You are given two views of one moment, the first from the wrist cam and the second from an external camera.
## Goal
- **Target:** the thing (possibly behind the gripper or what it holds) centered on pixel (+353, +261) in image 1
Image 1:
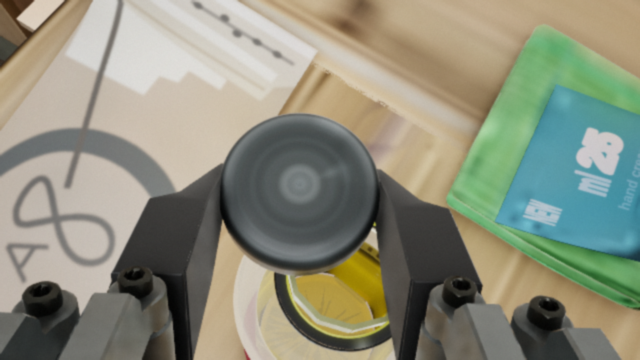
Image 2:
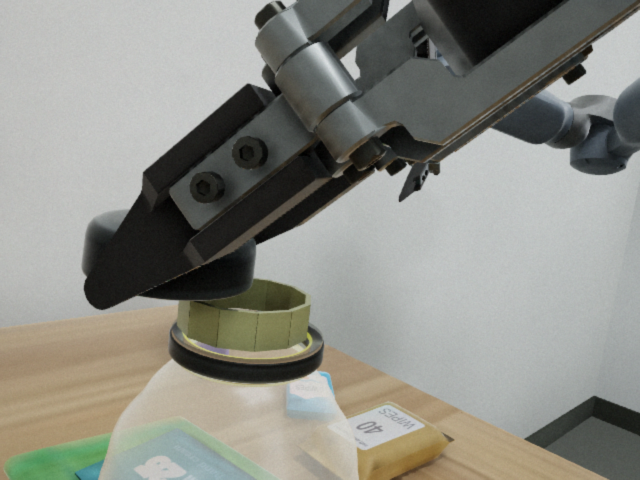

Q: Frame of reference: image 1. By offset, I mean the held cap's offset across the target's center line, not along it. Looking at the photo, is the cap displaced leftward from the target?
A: Yes
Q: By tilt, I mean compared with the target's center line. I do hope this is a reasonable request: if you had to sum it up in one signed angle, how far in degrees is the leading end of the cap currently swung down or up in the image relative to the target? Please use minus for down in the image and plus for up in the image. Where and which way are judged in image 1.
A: +3°
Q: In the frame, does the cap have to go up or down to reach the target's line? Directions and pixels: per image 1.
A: It has to go down in the frame.
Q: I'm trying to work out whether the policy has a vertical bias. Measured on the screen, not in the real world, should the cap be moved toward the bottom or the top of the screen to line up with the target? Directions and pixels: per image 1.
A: Bottom
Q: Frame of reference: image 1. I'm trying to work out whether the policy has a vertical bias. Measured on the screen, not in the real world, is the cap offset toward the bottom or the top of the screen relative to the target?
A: Top
